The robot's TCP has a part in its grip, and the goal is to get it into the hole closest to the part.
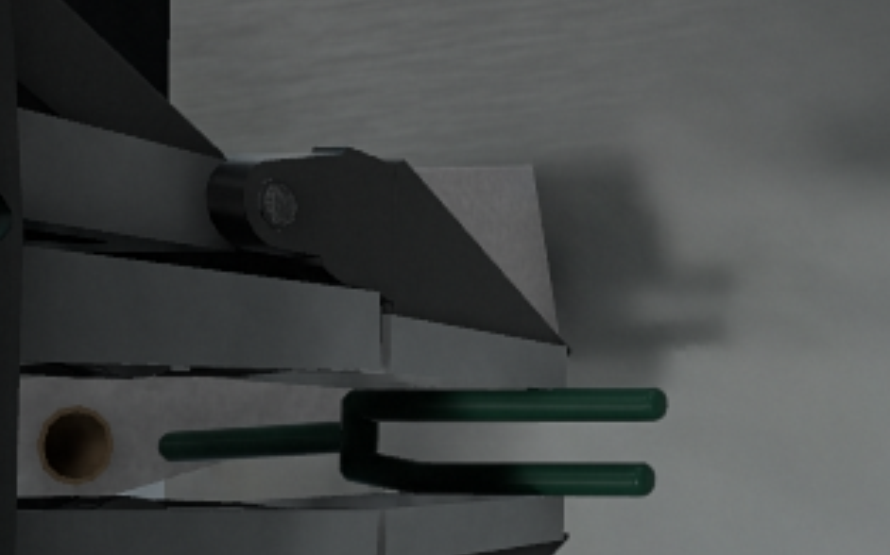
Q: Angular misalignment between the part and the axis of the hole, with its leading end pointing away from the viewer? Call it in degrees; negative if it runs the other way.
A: 1.1
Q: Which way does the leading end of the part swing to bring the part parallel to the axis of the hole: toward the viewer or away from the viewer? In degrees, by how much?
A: 1.1 degrees toward
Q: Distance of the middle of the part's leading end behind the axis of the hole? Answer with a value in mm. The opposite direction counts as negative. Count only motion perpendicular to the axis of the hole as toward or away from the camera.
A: 2
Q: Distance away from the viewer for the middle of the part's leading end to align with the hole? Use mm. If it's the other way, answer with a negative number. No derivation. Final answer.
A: -2
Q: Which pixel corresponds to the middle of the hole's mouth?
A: [76, 445]
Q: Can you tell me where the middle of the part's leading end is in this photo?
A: [168, 446]
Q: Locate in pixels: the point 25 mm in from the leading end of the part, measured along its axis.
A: [324, 445]
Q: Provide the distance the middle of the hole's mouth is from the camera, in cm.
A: 21.2 cm
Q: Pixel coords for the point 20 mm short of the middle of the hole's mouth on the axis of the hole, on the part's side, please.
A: [201, 443]
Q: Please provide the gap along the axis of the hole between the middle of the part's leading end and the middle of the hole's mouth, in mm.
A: 13
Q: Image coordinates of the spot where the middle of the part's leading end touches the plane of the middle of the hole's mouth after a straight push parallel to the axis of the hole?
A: [87, 447]
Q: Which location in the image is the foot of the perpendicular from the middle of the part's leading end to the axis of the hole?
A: [157, 444]
